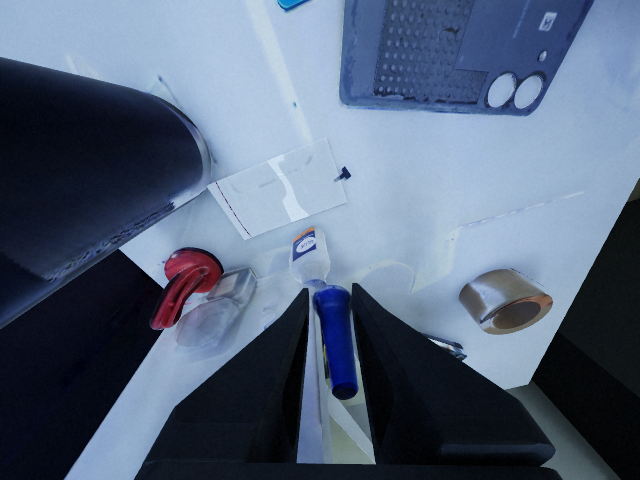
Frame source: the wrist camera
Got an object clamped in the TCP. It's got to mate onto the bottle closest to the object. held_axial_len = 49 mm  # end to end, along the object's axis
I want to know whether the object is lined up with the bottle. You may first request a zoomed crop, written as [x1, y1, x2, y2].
[200, 170, 500, 470]
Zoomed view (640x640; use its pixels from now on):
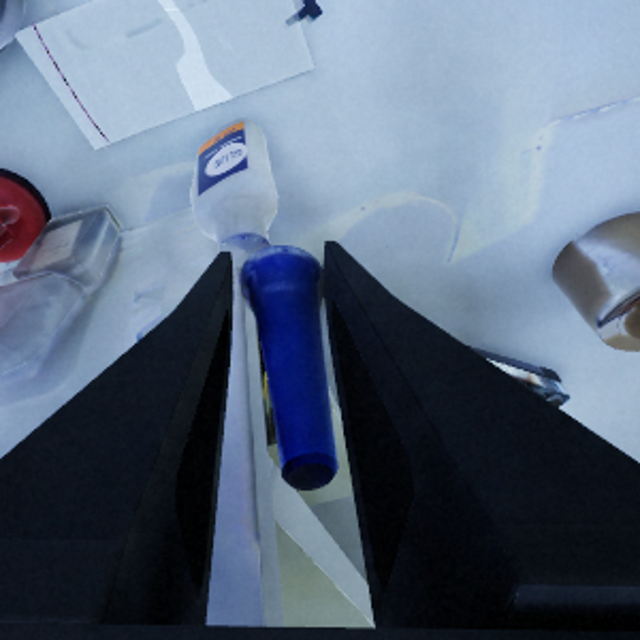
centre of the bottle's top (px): (244, 250)
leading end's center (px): (280, 275)
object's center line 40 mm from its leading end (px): (304, 425)
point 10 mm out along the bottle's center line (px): (246, 273)
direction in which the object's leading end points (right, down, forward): [-0.05, -0.42, 0.91]
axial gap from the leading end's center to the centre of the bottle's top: 25.4 mm
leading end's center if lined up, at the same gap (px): (249, 314)
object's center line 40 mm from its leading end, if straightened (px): (308, 439)
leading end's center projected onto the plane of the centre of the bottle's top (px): (270, 214)
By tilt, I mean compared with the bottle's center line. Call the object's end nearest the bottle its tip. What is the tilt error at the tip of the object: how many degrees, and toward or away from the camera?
7° away from the camera
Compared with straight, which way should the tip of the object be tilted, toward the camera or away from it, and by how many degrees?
Toward the camera, 7°
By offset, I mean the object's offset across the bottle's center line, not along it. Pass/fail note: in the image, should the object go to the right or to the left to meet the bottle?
To the left
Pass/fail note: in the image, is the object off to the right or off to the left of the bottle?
Off to the right
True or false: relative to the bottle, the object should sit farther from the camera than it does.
True
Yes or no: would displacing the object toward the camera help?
No
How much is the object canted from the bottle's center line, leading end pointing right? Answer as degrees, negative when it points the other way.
1
